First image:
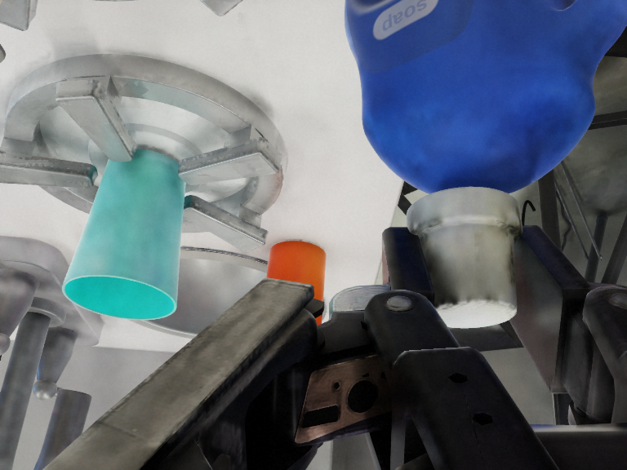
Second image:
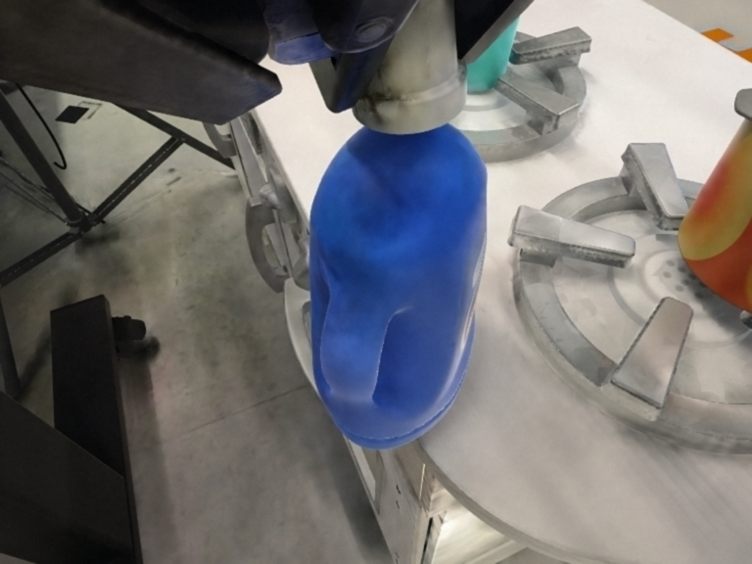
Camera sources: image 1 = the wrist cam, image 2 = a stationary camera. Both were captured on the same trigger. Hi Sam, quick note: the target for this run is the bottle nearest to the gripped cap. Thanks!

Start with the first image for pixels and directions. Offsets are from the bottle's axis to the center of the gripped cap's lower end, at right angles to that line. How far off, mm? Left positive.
5.6 mm
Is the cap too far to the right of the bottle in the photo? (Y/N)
N
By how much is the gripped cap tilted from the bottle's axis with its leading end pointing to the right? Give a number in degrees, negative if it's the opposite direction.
-2
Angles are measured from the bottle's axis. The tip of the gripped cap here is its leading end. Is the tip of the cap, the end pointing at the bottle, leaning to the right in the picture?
No
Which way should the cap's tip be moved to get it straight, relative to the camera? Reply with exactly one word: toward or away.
away
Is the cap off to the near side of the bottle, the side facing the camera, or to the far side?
far
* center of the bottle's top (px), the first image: [486, 184]
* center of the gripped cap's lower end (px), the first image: [462, 211]
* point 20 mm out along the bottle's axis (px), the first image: [490, 264]
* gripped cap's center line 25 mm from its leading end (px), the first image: [470, 316]
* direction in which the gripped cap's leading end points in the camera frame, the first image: [0.01, -0.91, 0.40]
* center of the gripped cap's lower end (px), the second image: [408, 102]
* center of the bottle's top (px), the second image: [398, 137]
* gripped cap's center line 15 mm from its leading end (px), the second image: [403, 34]
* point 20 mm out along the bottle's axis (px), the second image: [399, 49]
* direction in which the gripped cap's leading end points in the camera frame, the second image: [0.12, 0.65, 0.75]
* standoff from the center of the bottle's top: 4.7 mm
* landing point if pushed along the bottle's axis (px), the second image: [408, 120]
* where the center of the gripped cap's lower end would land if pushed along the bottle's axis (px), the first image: [461, 194]
